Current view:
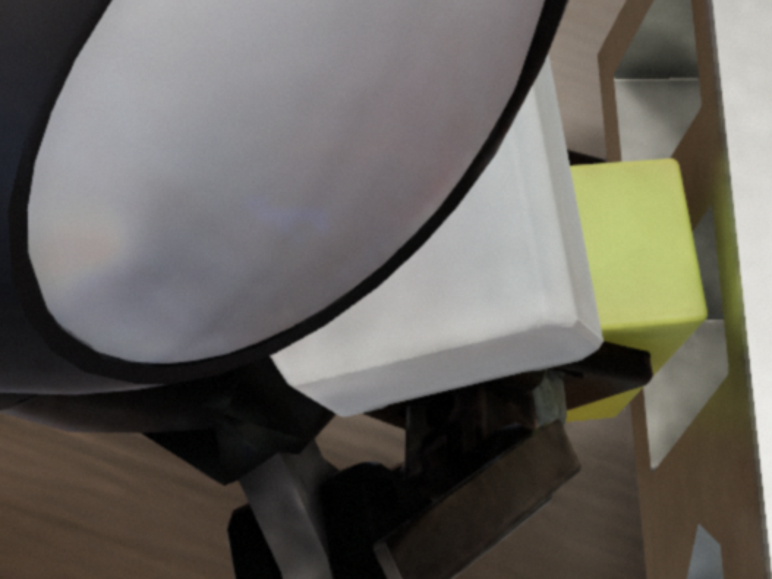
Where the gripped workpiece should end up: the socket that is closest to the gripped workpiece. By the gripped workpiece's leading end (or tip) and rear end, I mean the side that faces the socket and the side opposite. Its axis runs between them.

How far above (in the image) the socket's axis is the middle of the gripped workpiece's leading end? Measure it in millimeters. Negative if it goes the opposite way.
9.3
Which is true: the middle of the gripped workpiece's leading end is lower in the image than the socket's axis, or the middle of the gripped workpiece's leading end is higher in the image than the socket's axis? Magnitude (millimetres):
9.3 mm higher
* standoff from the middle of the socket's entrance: 5.3 mm
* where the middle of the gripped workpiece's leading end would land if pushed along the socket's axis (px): (677, 291)
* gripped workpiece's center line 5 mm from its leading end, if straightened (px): (621, 292)
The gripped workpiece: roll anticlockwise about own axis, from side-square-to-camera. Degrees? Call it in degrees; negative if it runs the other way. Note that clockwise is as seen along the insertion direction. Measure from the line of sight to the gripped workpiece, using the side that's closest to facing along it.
17
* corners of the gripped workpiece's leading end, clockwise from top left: (679, 155), (710, 319), (619, 418), (591, 266)
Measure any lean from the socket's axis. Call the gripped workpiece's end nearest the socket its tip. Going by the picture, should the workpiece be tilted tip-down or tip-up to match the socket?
tip-down
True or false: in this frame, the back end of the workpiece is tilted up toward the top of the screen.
False
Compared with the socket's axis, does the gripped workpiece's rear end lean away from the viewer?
no
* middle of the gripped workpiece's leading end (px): (648, 291)
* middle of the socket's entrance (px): (680, 343)
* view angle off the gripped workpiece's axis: 72°
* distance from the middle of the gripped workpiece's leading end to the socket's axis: 9.5 mm
